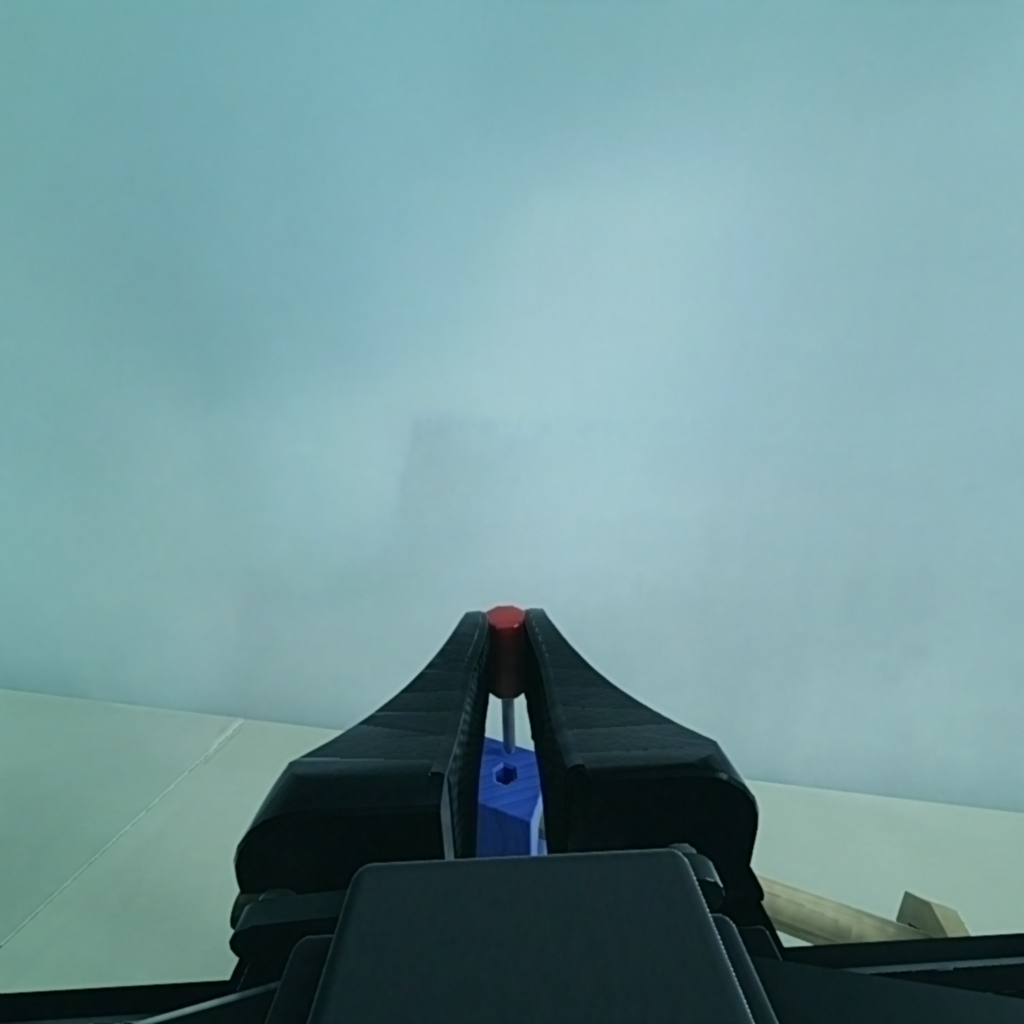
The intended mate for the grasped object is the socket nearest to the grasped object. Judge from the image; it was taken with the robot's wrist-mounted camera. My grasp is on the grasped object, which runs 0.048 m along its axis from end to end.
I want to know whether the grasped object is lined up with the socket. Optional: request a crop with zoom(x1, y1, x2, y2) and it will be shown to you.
zoom(450, 680, 590, 820)
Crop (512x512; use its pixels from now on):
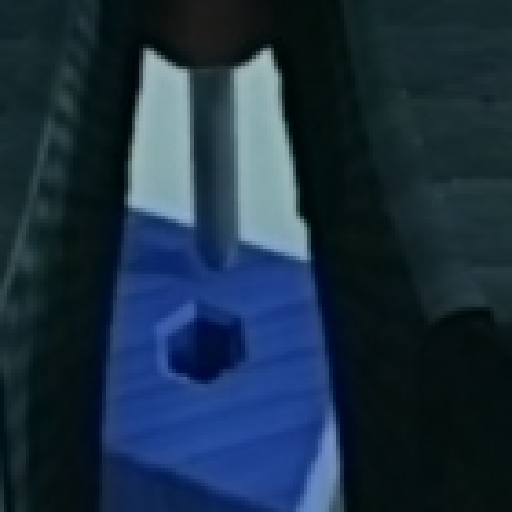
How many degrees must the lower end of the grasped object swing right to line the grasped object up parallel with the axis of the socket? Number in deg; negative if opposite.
-1
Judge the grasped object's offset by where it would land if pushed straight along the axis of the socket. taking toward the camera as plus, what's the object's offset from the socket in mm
-6.5 mm
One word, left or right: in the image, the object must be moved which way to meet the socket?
left
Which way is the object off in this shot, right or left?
It's off to the right.
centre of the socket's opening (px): (201, 342)
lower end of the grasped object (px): (217, 262)
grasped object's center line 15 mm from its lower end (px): (212, 115)
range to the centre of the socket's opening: 14.2 cm
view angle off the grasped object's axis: 45°
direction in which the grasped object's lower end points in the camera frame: [0.03, 0.97, 0.23]
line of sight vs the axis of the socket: 42°
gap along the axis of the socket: 1.2 mm
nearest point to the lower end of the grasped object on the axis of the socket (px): (201, 330)
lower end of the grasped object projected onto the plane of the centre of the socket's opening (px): (217, 274)
